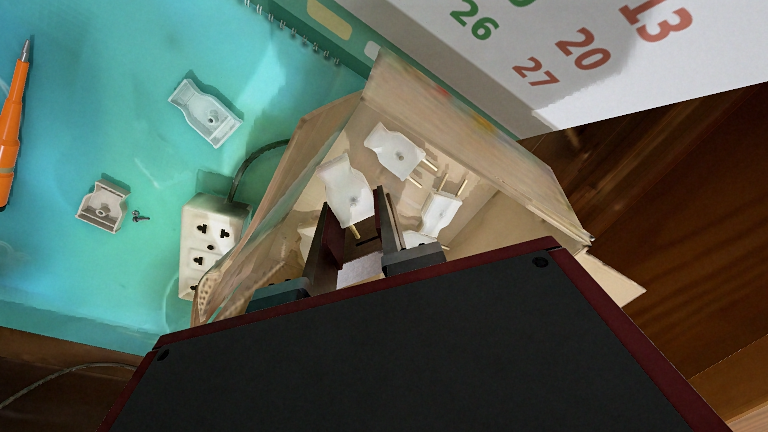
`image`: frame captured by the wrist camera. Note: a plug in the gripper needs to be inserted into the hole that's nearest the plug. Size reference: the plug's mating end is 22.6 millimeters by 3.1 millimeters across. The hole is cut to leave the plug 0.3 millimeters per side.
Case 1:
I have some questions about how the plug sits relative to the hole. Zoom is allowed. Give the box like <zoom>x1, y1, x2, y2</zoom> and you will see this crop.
<zoom>270, 110, 430, 270</zoom>
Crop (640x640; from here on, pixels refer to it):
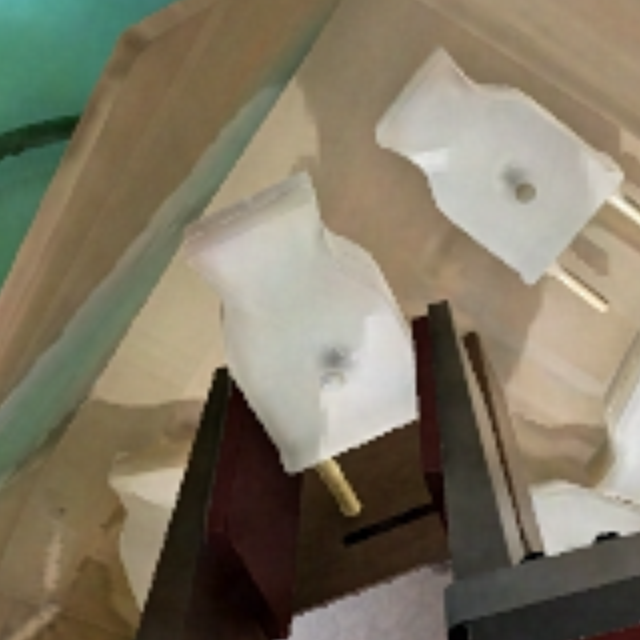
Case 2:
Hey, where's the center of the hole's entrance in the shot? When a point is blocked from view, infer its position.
[402, 519]
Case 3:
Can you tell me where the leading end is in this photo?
[402, 488]
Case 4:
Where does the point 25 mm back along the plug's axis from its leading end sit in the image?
[344, 388]
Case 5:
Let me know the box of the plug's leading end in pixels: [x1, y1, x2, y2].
[344, 457, 461, 519]
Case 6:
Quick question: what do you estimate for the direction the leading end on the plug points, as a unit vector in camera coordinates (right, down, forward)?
[0.35, 0.70, 0.62]
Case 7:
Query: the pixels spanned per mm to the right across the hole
5.8
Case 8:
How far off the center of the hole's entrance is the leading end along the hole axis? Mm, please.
1 mm
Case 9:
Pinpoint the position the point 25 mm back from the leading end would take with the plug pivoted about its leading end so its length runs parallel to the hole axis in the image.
[343, 375]
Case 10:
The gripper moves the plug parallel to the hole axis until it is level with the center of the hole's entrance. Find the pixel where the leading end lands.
[405, 494]
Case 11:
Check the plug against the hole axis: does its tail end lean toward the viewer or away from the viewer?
toward
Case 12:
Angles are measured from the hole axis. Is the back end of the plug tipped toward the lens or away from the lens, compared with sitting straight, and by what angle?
Toward the lens, 9°
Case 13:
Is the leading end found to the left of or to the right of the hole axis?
right
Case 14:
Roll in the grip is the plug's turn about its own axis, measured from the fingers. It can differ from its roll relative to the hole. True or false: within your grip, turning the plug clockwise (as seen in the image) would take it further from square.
False
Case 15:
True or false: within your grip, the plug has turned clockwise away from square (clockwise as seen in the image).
False
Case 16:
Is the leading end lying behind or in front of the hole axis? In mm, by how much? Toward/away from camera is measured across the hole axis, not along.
behind, 7 mm
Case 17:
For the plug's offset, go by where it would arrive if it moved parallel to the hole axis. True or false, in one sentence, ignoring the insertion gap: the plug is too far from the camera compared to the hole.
True, it is too far from the camera.
